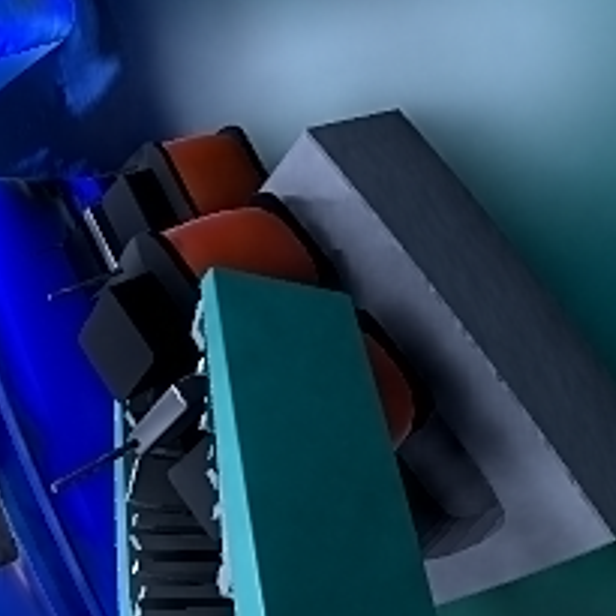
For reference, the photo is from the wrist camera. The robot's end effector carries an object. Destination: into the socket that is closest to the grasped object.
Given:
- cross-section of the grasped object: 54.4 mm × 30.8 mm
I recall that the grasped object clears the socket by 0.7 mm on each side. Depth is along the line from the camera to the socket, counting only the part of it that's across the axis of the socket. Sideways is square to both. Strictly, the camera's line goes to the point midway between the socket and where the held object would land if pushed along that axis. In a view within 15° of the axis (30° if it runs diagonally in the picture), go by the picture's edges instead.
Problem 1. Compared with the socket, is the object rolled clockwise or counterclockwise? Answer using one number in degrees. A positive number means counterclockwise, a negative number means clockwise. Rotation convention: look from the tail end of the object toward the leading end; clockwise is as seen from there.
0

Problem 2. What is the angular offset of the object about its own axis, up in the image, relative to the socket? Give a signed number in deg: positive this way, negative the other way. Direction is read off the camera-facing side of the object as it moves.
0

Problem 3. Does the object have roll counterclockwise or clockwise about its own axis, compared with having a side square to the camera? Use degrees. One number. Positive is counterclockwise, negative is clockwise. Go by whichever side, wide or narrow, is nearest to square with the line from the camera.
9
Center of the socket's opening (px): (384, 442)
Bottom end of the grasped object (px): (311, 332)
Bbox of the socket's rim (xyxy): [277, 306, 502, 558]
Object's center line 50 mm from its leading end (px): (99, 452)
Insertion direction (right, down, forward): [0.69, -0.27, 0.67]
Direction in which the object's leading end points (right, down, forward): [0.69, -0.28, 0.67]
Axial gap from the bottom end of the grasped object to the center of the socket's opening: 0.0049 m
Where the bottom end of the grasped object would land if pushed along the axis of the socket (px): (327, 324)
